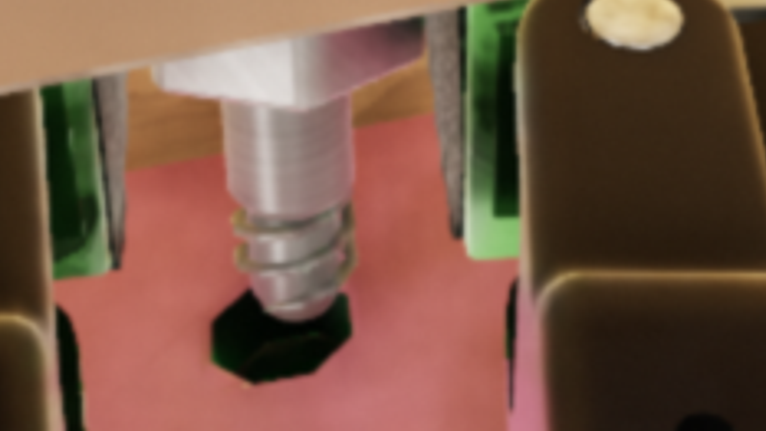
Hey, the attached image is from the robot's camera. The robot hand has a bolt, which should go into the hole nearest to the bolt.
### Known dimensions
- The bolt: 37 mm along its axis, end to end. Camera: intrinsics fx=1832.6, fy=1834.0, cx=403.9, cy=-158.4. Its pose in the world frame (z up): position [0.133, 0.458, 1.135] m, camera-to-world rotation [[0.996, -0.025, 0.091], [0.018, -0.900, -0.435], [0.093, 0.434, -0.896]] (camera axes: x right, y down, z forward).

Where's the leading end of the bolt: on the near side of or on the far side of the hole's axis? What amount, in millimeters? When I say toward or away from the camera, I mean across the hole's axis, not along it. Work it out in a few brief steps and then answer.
Leading end at (298, 303), hole at (279, 321)
Gap along the axis ≈ 1.9 mm
Pushed straight in, it lands at (302, 321)
Its miss has a component of 6.0 px to the near side
Scale that way ≈ 8.54 px/mm
Offset = 6.0 / 8.54 = 0.7 mm
So: 0.7 mm to the near side
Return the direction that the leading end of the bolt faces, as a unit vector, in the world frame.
[0.04, -1.00, 0.08]
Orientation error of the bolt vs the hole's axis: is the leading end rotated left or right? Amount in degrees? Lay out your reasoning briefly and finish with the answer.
Leading end at (298, 303)
20 mm back along its center line: (285, 80)
If it were straight, that would be at (249, 102)
The difference has a component of 40.7 px right
At about 13.4 px/mm, that's 40.7 / 13.4 = 3.0 mm
Its tail end leans asin(3.0 / 20) = 9° that way, so its leading end points left
So: 9 deg left
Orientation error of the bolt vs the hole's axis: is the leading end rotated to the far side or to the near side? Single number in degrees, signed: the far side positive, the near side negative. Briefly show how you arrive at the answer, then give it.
Leading end at (298, 303)
20 mm back along its center line: (285, 80)
If it were straight, that would be at (249, 102)
The difference has a component of 15.0 px to the far side
At about 7.68 px/mm, that's 15.0 / 7.68 = 2.0 mm
Its tail end leans asin(2.0 / 20) = 6° that way, so its leading end points to the near side
So: -6
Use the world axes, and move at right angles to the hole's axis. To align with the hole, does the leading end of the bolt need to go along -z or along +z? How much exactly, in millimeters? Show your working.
Move right ≈ -1.9 mm, along [0.98, 0.18, -0.12]
Move to the far side ≈ 0.7 mm, along [-0.13, 0.01, -0.99]
z: -1.9 × -0.12 + 0.7 × -0.99 = -0.5 mm
So: 0.5 mm -z
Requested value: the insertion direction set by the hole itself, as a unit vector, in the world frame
[0.18, -0.98, -0.03]
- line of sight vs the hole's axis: 48 deg
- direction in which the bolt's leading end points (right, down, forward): [0.03, 0.93, 0.36]
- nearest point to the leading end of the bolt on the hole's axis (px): (274, 303)
